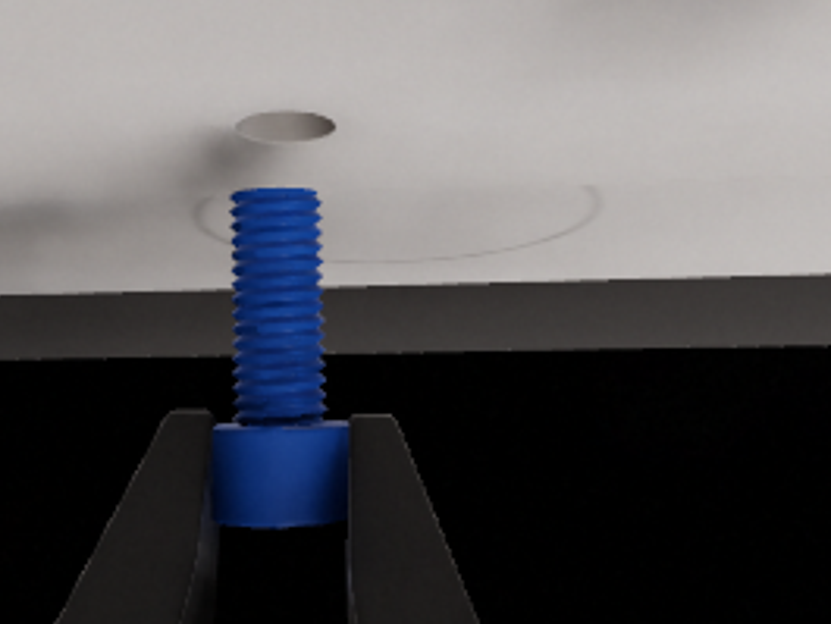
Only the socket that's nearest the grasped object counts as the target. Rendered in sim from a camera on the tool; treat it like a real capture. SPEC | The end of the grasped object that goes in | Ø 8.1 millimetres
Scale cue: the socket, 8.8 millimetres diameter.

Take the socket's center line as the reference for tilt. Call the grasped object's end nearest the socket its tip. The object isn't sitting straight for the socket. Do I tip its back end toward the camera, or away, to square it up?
Toward
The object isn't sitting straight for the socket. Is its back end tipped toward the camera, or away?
Away
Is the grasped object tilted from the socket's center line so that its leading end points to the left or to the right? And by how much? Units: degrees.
1° left
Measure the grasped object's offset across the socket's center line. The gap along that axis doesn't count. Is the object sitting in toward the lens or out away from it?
in
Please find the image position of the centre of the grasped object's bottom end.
(275,193)
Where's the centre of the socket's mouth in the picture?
(285,128)
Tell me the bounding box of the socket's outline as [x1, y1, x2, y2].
[236, 112, 334, 143]
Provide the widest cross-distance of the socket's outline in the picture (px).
98
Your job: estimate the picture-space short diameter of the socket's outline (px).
31
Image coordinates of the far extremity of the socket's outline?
(285,144)
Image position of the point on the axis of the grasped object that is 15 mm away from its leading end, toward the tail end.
(279,363)
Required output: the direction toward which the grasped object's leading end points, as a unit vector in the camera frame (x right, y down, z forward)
[-0.02, -0.99, 0.10]
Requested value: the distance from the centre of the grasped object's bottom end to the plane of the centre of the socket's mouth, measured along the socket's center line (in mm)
7.0
